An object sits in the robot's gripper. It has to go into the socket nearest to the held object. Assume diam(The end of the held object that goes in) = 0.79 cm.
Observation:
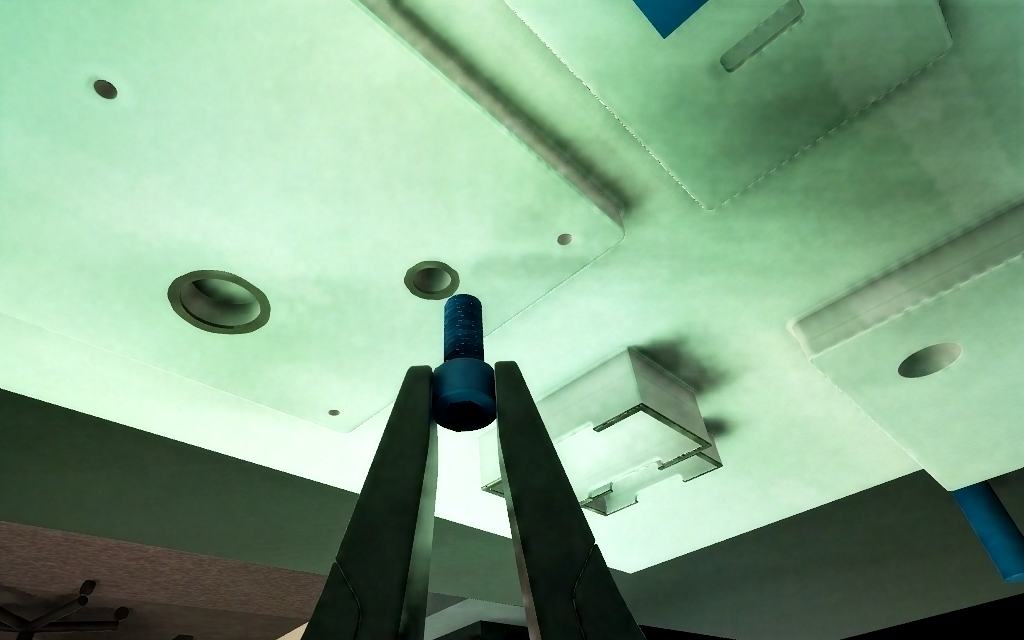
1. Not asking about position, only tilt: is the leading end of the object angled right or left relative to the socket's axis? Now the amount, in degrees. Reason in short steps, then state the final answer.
Leading end at (463, 305)
20 mm back along its center line: (464, 378)
If it were straight, that would be at (466, 384)
The difference has a component of 2.2 px left
At about 5.32 px/mm, that's 2.2 / 5.32 = 0.4 mm
Its back end leans asin(0.4 / 20) = 1° that way, so its leading end points right
=> Right, 1°

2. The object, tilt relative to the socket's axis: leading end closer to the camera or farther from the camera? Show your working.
If it were straight, the object would be seen about 48° from end-on
It's seen about 43° from end-on
Its back end leans 48 - 43 = 5° closer to the camera, so its leading end points farther from the camera
=> Farther

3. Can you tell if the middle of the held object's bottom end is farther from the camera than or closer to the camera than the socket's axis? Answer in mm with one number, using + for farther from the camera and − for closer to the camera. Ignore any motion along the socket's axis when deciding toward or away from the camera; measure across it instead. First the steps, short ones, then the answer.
Leading end at (463, 305), socket at (432, 281)
Gap along the axis ≈ 12.7 mm
Pushed straight in, it lands at (461, 264)
Its miss has a component of 16.8 px closer to the camera
Scale that way ≈ 3.12 px/mm
Offset = 16.8 / 3.12 = 5.4 mm
=> -5.4
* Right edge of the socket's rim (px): (451, 281)
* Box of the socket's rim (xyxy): [413, 267, 451, 294]
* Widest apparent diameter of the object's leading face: 38 px
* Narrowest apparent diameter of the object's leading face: 27 px
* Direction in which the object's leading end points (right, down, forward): [-0.07, -0.70, 0.71]
